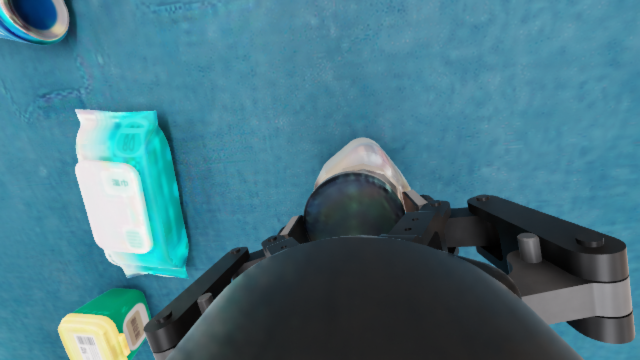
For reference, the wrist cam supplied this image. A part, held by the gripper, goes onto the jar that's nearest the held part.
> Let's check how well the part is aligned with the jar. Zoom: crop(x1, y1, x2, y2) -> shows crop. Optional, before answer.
crop(250, 130, 410, 290)
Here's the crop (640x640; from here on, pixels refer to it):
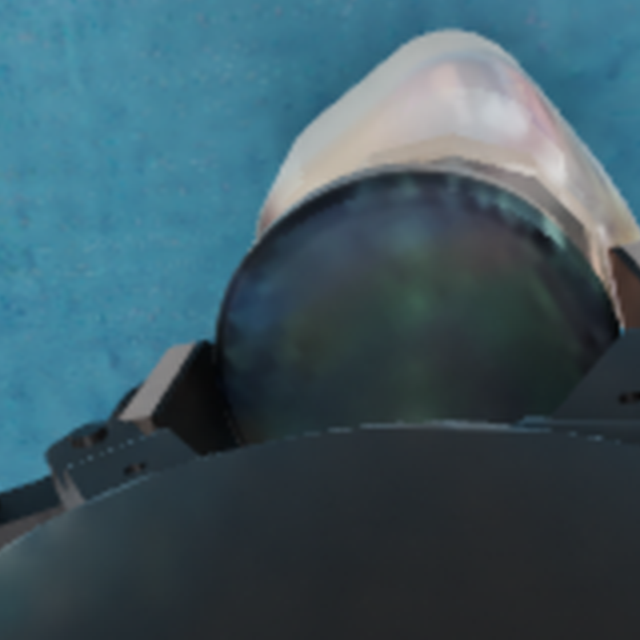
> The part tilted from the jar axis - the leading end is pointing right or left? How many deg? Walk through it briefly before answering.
Leading end at [416, 353]
10 mm back along its center line: [417, 373]
If it were straight, that would be at [416, 379]
The difference has a component of 0.8 px right
At about 6.15 px/mm, that's 0.8 / 6.15 = 0.1 mm
Its back end leans asin(0.1 / 10) = 1° that way, so its leading end points left
Answer: Left, 1 degree
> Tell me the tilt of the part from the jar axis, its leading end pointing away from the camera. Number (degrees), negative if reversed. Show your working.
If it were straight, the part would be seen about 26° from end-on
It's seen about 20° from end-on
Its back end leans 26 - 20 = 6° closer to the camera, so its leading end points farther from the camera
Answer: +6
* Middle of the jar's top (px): [450, 303]
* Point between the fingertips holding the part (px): [417, 350]
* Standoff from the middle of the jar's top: 20.4 mm
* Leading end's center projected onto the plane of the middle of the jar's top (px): [415, 306]
